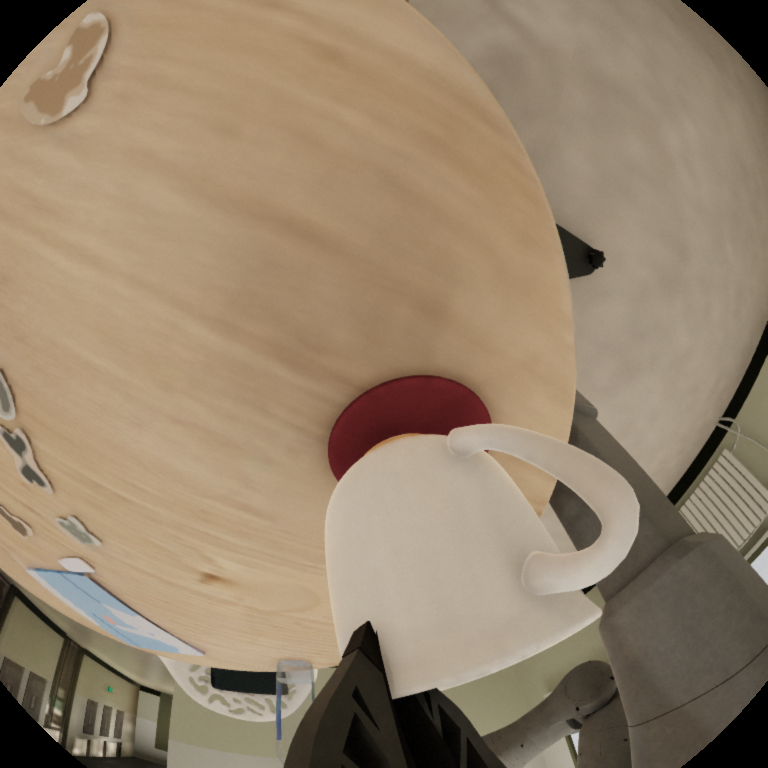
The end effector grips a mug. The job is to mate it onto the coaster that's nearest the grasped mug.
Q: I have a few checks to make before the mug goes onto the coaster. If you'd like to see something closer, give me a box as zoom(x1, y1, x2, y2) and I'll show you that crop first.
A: zoom(190, 308, 650, 768)
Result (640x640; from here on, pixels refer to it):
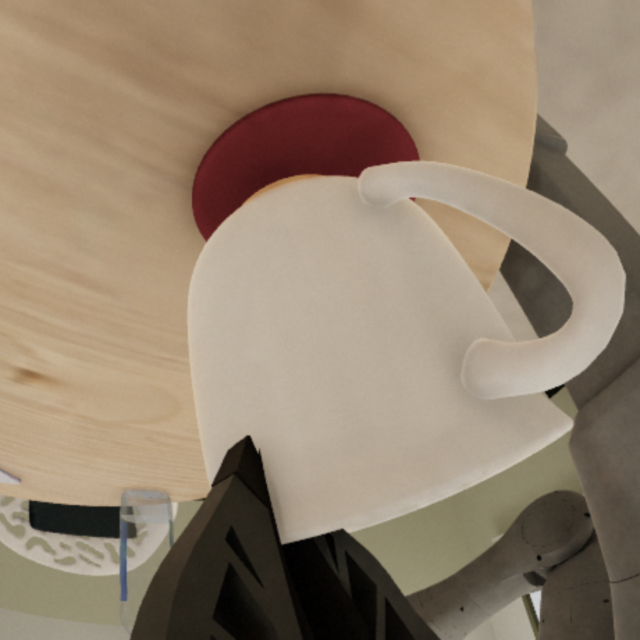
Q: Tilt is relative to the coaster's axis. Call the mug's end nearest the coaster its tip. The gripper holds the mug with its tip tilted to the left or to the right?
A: The tip is tilted to the left.
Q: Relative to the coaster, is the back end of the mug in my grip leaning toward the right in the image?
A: Yes
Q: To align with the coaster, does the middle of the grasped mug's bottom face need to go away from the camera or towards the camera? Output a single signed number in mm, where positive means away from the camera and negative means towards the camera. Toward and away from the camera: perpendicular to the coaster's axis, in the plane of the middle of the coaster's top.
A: 8.0
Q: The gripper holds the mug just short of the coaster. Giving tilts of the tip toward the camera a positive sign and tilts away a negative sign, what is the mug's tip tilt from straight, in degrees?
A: +6°
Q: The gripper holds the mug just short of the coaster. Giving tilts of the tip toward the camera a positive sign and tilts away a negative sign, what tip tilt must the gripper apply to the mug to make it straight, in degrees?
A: -6°
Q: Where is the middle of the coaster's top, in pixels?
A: (311, 201)
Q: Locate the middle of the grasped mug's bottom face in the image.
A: (295, 222)
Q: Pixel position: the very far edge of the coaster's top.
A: (329, 272)
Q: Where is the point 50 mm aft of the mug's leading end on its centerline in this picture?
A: (338, 342)
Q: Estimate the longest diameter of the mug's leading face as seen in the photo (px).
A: 132 px
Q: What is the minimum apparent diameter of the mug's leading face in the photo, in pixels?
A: 83 px
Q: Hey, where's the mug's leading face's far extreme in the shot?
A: (305, 257)
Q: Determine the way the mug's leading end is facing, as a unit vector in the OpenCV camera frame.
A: [-0.22, -0.55, 0.81]
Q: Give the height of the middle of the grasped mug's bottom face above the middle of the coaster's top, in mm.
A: 17.0 mm
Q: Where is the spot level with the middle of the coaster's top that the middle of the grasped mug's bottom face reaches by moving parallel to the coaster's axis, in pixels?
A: (287, 192)
